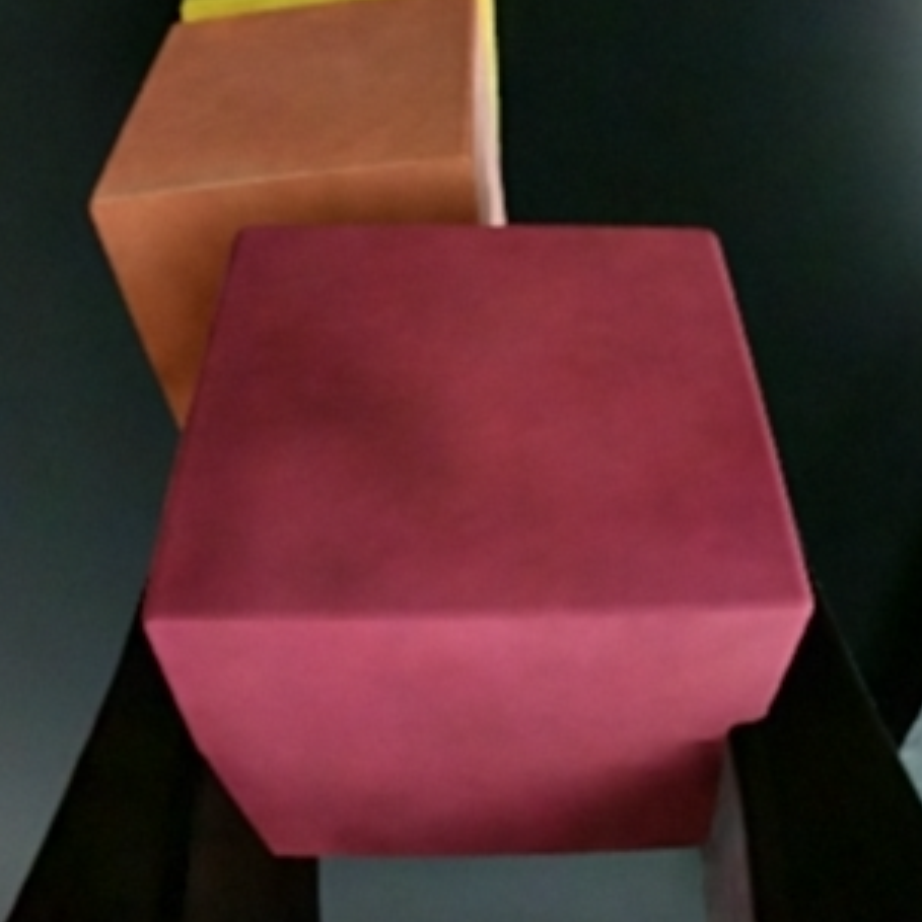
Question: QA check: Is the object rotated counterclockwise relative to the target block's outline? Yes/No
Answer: No
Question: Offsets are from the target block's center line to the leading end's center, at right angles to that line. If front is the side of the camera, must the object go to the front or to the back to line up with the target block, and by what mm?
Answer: To the back, 5 mm.
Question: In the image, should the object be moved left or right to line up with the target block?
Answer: Left
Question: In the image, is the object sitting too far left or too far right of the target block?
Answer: Right
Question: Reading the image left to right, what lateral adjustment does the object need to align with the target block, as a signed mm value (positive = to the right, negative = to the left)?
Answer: -15 mm
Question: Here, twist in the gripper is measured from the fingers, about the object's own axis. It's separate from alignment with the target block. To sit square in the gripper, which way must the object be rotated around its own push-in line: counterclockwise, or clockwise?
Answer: It must be rotated counterclockwise, by 7 degrees.
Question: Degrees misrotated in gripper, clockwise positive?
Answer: +7°
